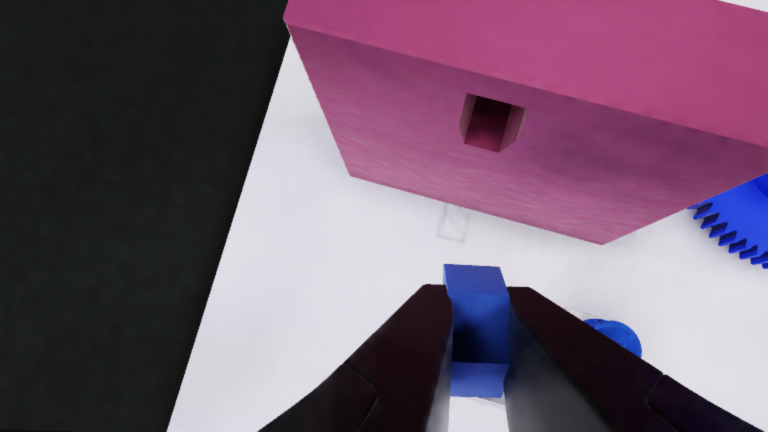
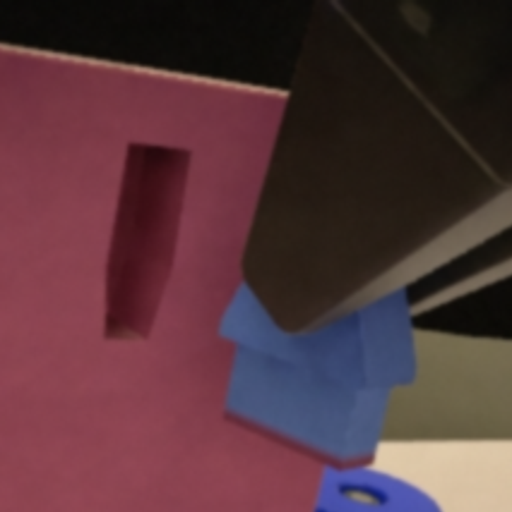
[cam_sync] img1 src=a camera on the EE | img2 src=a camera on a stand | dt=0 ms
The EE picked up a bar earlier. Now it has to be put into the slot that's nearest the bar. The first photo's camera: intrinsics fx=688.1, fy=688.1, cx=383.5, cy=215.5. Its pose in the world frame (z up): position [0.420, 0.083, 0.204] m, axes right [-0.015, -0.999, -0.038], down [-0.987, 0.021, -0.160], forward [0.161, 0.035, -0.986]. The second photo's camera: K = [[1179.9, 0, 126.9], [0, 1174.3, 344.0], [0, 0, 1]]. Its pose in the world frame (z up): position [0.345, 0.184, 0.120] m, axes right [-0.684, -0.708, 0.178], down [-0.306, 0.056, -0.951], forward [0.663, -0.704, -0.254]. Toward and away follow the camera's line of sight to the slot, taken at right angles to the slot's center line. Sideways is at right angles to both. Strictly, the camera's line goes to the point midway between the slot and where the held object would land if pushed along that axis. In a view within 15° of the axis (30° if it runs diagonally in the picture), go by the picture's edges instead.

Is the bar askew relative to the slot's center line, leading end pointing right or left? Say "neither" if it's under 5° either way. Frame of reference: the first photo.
left
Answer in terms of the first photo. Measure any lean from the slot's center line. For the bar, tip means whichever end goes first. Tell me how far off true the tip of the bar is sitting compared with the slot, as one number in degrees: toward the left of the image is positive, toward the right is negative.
15°
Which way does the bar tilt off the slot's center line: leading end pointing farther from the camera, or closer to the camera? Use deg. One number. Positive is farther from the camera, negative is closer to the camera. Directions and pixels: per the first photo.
1
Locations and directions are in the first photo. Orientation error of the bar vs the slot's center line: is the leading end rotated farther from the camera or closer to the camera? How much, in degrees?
farther, 1°
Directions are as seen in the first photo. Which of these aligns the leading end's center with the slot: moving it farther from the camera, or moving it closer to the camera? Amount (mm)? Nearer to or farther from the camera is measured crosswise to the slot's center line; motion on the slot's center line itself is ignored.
closer, 2.7 mm
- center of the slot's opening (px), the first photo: (489, 127)
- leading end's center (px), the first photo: (472, 263)
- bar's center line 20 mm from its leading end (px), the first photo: (472, 388)
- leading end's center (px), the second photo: (248, 311)
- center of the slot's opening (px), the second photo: (143, 245)
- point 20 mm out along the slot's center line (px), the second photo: (219, 284)
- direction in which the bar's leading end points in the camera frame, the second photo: [-0.66, -0.28, 0.70]
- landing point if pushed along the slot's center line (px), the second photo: (160, 265)
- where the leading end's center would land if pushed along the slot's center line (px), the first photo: (506, 136)
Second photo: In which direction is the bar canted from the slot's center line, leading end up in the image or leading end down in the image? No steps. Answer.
down
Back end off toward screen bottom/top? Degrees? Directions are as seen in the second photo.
Toward screen top, 7°
